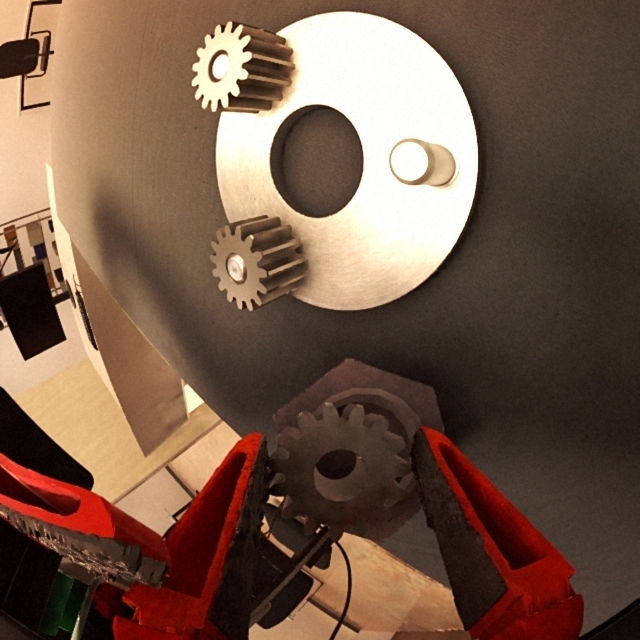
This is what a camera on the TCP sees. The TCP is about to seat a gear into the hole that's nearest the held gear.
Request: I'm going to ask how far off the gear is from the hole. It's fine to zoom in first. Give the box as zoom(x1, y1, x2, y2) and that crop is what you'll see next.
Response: zoom(210, 380, 470, 640)
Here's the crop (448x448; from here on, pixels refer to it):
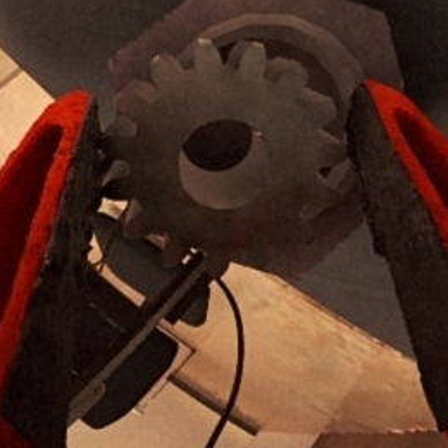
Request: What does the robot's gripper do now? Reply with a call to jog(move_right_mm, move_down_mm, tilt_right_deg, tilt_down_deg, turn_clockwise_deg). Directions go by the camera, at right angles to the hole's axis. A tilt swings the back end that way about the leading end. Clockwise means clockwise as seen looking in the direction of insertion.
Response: jog(11.5, -4.0, -1, -13, 0)
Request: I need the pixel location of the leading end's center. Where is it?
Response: (216, 137)
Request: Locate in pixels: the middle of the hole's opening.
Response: (267, 118)
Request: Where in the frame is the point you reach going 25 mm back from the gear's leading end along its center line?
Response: (224, 164)
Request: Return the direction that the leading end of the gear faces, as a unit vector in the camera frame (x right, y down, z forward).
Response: [-0.01, 0.25, 0.97]
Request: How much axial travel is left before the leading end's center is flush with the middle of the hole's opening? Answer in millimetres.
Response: Unclear when looking along the axis: about 0 to 7 mm. A side view would settle it.
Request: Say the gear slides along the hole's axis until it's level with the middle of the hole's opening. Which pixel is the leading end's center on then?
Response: (215, 138)
